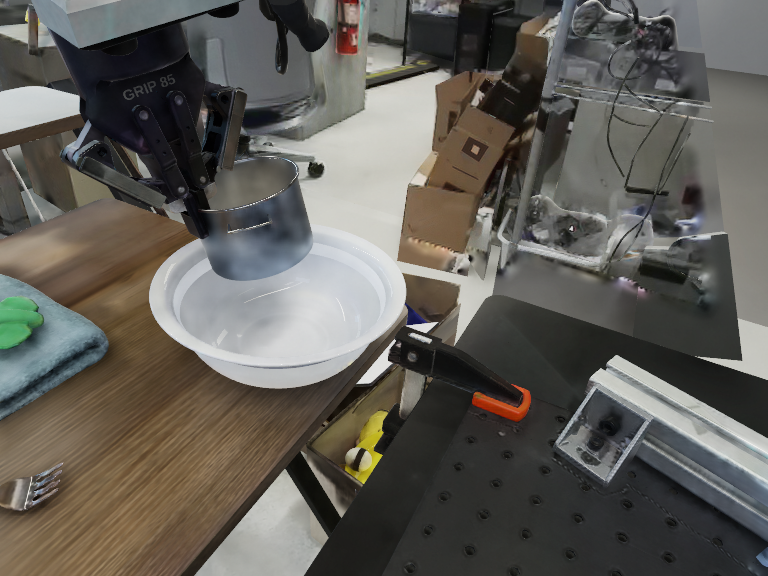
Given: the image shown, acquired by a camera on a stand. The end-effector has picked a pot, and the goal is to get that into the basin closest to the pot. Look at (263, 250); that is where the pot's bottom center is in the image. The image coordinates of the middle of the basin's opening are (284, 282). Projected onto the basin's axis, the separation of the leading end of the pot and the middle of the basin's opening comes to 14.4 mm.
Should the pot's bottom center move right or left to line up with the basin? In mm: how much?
Right, 17.0 mm
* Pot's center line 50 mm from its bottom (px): (246, 199)
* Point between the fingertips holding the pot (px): (204, 232)
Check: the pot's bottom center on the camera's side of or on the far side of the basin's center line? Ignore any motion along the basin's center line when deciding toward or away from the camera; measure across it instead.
Far side
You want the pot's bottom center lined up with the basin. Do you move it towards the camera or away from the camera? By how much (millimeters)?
Towards, 28.8 mm
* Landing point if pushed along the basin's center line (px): (263, 265)
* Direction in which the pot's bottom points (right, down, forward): [0.15, 0.80, 0.58]
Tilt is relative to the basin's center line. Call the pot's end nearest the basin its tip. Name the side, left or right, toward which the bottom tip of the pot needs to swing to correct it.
left
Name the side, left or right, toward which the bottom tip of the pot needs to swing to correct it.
left
